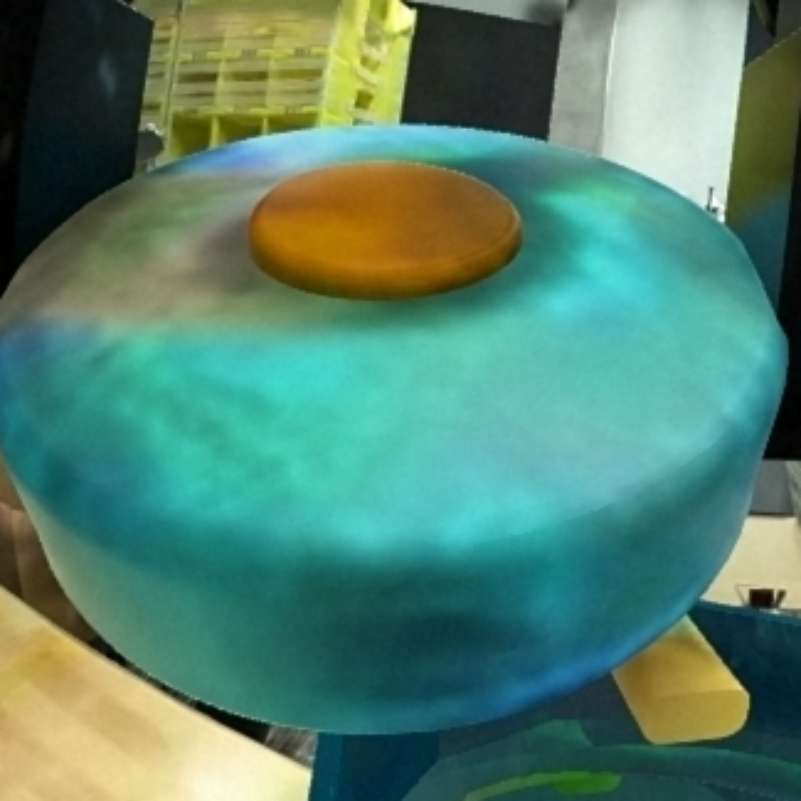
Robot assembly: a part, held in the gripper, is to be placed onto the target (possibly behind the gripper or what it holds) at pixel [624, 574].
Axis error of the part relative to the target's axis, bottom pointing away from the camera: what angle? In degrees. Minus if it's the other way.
26
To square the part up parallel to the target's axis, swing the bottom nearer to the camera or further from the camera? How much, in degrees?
Nearer, 26°
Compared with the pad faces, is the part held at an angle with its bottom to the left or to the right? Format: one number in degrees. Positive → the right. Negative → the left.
0
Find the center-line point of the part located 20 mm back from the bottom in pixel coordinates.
(381, 210)
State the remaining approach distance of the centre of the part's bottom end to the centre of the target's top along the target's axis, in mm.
16.3 mm
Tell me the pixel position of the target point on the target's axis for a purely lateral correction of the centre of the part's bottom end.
(642, 423)
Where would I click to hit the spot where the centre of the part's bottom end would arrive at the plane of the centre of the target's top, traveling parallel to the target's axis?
(385, 563)
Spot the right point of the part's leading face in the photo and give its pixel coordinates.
(745, 430)
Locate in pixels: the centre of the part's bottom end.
(388, 405)
